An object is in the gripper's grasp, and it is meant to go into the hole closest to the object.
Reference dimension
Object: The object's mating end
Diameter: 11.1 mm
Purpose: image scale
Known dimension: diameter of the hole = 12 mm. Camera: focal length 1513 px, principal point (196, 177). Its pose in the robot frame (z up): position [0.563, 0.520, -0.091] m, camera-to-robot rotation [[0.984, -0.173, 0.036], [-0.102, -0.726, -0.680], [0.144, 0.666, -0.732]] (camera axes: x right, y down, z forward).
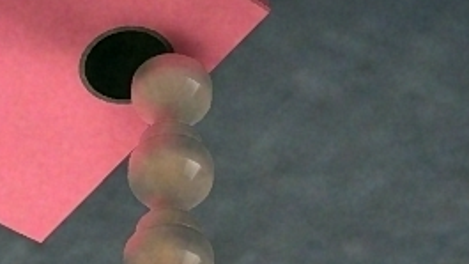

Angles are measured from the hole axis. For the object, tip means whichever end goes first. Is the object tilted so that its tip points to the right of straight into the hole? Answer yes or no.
yes

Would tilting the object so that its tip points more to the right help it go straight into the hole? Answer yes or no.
no

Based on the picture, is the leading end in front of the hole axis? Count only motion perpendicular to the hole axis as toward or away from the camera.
No

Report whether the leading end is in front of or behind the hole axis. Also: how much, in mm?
1 mm behind

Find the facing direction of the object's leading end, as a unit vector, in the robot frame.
[0.15, 0.01, -0.99]

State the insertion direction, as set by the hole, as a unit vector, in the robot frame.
[0.00, 0.00, -1.00]

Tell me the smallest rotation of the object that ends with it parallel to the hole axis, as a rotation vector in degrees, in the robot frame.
[0, 8, 0]
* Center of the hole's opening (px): (127, 65)
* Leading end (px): (171, 81)
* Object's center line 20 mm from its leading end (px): (169, 182)
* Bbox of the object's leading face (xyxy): [132, 50, 211, 111]
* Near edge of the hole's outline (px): (120, 31)
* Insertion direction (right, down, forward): [-0.14, -0.67, 0.73]
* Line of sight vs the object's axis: 40°
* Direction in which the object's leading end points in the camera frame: [0.00, -0.69, 0.72]
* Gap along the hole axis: 4 mm
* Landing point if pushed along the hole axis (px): (168, 65)
